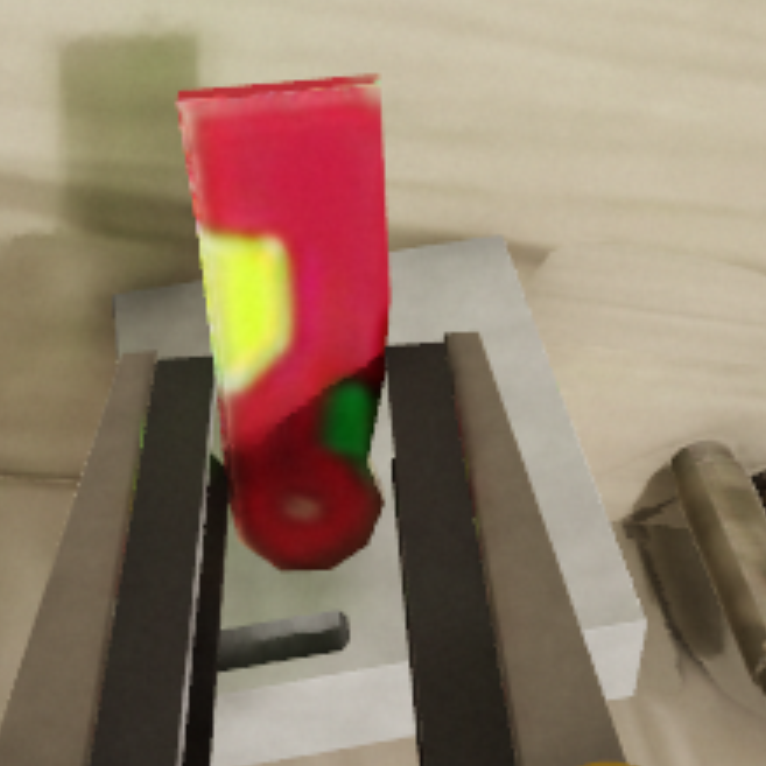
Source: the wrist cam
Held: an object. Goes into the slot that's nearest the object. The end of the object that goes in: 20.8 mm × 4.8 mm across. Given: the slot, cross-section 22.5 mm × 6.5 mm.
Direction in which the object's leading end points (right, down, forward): [0.07, 0.91, 0.41]
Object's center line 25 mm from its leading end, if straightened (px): [302, 452]
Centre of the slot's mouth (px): [274, 641]
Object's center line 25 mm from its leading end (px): [300, 414]
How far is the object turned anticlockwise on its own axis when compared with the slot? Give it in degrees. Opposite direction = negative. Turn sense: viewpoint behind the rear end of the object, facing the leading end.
-2
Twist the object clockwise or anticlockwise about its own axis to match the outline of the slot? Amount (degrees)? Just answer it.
2 degrees anticlockwise
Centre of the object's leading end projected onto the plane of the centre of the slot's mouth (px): [319, 657]
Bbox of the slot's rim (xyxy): [199, 610, 349, 673]
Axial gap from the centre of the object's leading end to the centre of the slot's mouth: 24 mm
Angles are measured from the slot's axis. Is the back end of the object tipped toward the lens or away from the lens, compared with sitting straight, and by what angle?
Away from the lens, 15°
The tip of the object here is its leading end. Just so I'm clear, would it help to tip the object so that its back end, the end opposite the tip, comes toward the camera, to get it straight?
Yes
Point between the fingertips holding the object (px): [305, 423]
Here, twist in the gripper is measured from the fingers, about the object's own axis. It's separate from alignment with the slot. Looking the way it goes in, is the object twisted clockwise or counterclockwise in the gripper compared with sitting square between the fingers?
It's twisted counterclockwise in the gripper.
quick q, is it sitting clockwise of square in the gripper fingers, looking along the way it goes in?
no
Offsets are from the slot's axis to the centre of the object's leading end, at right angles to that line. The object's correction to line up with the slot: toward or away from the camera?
Away
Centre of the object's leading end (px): [311, 564]
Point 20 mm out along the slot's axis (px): [265, 565]
